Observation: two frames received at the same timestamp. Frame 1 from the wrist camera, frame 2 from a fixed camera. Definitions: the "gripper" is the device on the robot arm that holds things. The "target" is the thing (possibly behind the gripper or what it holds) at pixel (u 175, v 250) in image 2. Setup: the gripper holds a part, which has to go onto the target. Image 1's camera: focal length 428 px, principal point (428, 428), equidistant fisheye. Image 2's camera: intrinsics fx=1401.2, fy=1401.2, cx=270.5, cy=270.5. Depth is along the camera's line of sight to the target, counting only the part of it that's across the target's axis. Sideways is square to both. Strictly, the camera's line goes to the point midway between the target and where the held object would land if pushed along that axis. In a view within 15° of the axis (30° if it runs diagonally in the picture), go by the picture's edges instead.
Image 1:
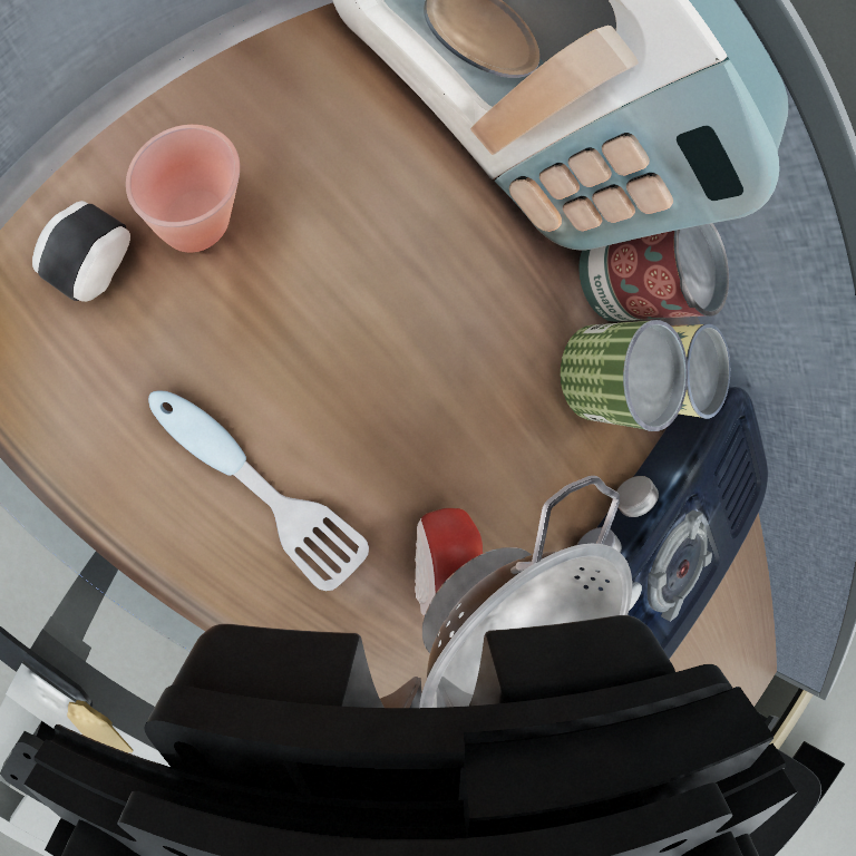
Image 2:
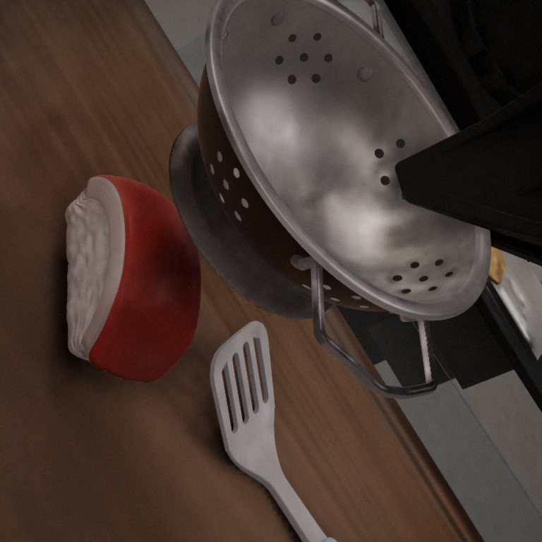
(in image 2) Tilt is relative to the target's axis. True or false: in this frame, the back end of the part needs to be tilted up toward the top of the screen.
False
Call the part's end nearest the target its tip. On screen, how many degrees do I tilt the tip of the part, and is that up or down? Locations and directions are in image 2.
7°, up
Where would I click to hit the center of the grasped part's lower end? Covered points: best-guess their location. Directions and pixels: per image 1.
(485, 608)
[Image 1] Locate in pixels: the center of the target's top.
(457, 582)
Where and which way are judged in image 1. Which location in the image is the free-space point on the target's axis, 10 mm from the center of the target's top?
(467, 592)
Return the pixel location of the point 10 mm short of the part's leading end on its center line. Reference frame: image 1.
(498, 621)
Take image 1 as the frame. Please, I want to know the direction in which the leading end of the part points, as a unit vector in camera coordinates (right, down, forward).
[-0.45, -0.24, 0.86]
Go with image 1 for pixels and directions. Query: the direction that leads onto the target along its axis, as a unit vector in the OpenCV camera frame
[-0.40, -0.14, 0.91]
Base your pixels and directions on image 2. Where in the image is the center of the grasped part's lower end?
(257, 218)
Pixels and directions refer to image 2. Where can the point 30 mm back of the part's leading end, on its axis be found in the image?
(337, 158)
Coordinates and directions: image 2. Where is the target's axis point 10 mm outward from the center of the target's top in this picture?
(201, 236)
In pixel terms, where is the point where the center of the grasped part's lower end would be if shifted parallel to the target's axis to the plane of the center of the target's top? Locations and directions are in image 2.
(180, 259)
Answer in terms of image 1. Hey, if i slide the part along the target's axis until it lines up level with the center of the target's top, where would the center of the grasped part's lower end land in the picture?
(454, 579)
